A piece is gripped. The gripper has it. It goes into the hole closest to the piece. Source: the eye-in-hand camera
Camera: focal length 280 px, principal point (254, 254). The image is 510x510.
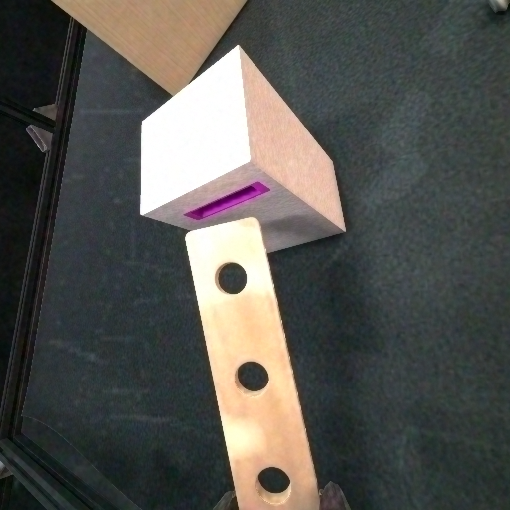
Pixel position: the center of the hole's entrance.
(224, 203)
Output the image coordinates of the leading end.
(221, 224)
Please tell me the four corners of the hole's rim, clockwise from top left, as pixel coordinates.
(190, 212), (250, 185), (262, 192), (202, 217)
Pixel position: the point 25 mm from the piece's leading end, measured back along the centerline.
(234, 289)
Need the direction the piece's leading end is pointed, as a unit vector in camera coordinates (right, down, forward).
[-0.21, -0.97, 0.09]
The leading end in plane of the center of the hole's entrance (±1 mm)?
No
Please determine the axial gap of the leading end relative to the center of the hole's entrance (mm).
8.9
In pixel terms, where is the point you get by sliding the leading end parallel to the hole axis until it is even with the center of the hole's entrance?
(220, 203)
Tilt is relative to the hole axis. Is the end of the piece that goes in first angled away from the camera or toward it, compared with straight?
toward
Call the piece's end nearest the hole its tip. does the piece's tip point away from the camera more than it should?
no
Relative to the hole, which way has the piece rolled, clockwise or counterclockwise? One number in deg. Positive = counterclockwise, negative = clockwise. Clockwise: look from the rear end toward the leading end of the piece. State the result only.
-26
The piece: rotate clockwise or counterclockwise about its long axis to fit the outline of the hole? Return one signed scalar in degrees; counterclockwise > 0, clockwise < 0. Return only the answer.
26
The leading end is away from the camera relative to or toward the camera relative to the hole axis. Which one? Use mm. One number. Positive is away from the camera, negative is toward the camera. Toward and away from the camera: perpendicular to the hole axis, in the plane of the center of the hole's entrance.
0.2
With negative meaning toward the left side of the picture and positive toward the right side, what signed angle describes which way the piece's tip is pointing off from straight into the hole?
-8°
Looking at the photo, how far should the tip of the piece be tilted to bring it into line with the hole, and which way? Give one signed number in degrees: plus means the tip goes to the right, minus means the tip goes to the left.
8°
